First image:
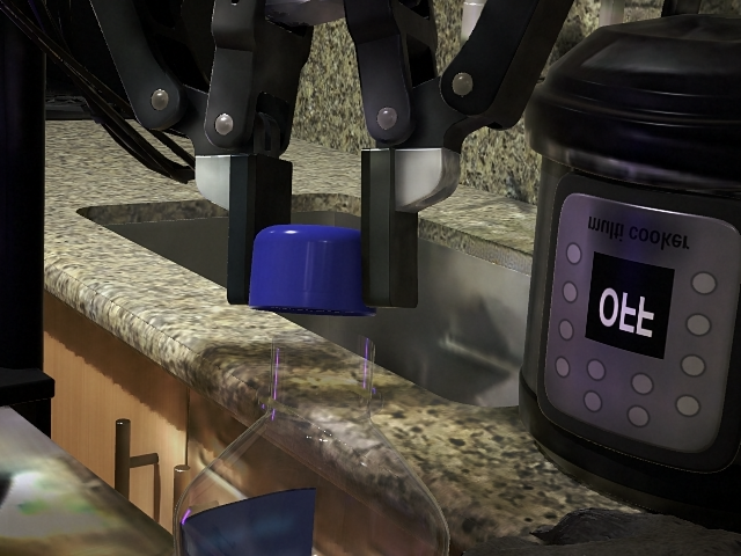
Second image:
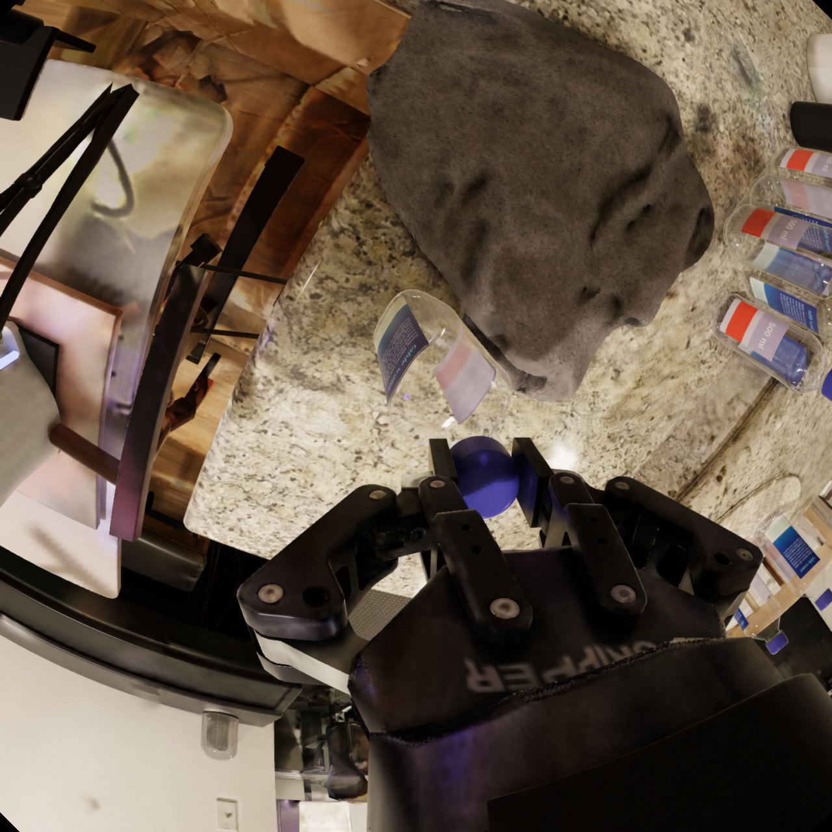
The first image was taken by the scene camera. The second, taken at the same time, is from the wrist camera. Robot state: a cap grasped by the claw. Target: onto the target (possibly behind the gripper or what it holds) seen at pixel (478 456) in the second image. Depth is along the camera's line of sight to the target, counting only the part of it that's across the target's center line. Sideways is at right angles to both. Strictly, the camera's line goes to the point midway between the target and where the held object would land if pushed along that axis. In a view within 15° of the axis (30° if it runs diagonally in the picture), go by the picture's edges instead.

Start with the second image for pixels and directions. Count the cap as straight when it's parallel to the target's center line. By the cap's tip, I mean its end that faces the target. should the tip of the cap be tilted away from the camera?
no
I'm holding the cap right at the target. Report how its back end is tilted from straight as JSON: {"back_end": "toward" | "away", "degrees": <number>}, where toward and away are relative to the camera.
{"back_end": "toward", "degrees": 18}
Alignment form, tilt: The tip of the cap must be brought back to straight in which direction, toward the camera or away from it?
The tip must be brought back 18° toward the camera.
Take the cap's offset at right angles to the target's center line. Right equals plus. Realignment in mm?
3.1 mm
